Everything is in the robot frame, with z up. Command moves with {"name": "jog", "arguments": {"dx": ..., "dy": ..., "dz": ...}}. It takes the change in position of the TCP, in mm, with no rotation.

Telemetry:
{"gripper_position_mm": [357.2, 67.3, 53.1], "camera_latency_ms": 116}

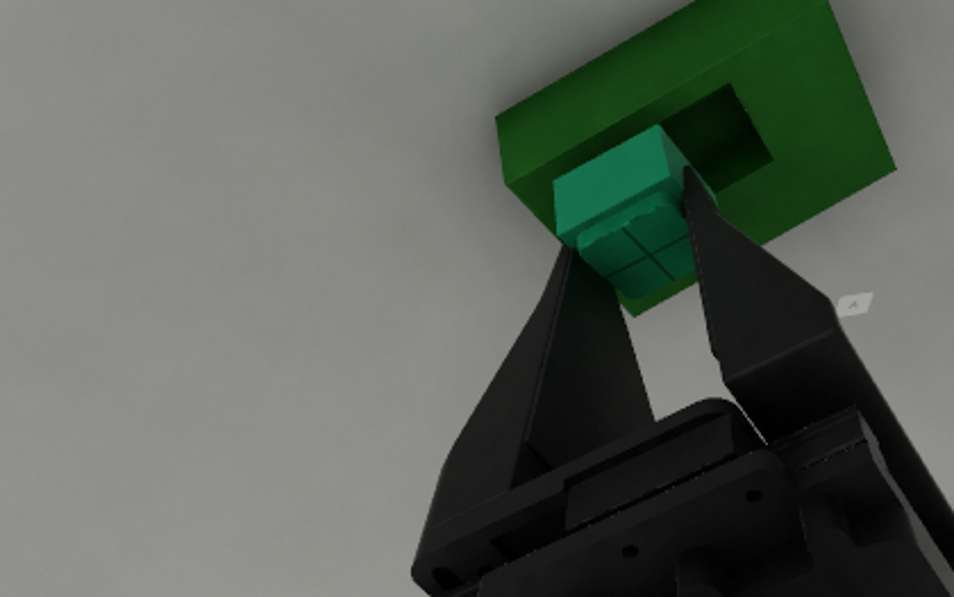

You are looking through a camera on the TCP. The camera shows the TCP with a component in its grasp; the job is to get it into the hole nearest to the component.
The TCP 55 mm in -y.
{"name": "jog", "arguments": {"dx": 0.0, "dy": -55.0, "dz": 0.0}}
